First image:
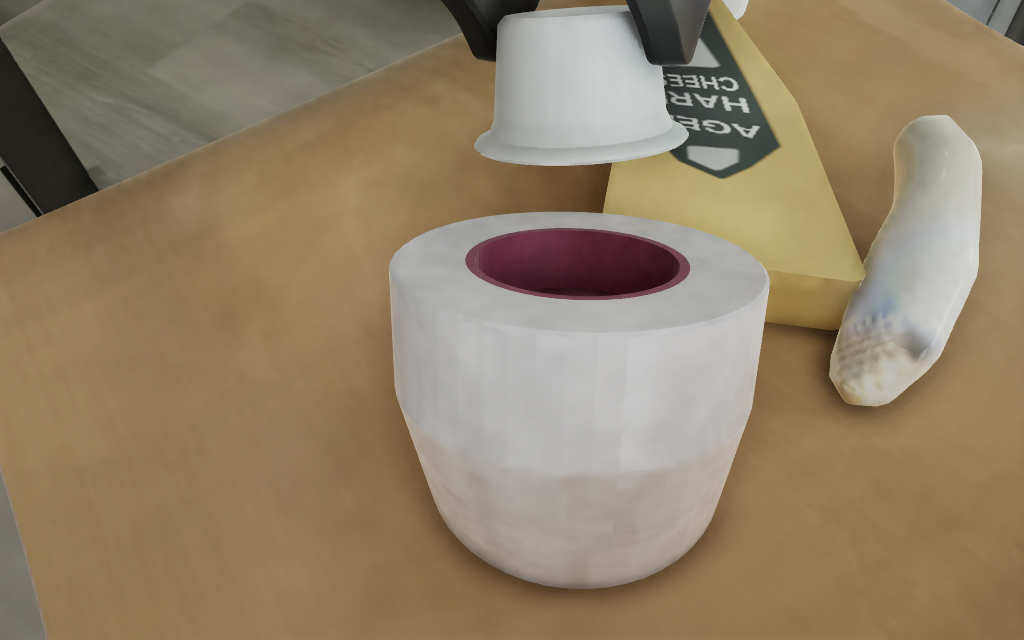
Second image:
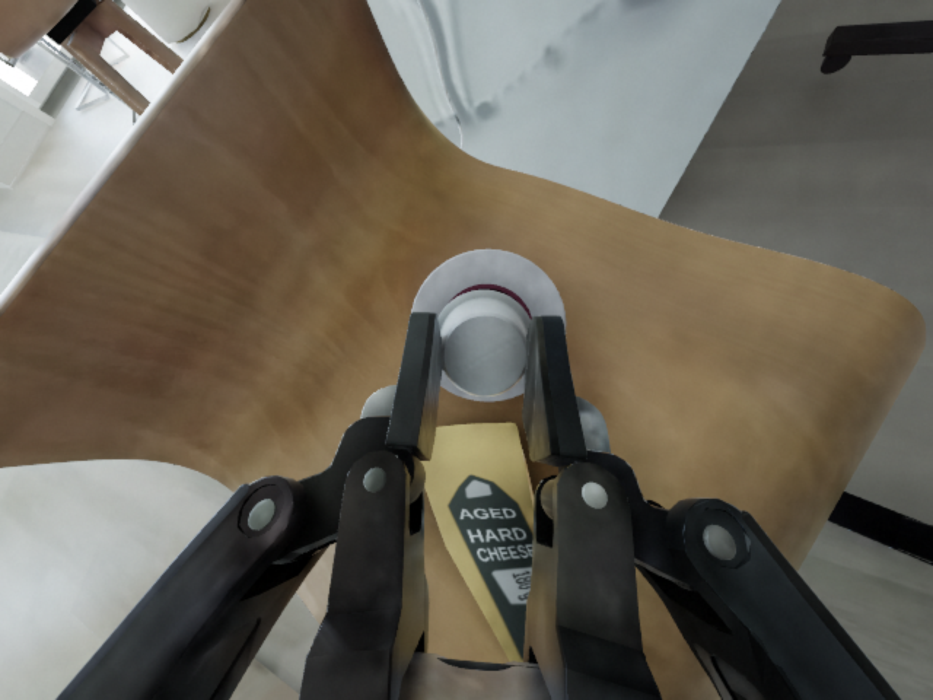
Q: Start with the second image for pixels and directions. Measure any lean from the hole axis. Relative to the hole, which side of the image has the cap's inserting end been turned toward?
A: Left
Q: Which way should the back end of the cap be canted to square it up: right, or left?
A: It should be canted left.
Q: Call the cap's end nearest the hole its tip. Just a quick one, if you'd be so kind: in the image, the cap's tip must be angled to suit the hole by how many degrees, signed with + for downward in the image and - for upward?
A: -3°
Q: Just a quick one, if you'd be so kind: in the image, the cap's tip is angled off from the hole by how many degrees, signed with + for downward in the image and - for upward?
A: +3°
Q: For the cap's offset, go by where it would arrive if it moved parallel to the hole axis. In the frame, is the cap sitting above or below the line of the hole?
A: Above
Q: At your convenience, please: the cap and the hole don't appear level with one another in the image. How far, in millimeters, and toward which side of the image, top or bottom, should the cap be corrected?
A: Toward the bottom, 1.7 mm
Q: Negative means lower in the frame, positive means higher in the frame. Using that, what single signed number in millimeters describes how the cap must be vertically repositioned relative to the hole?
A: -1.7 mm
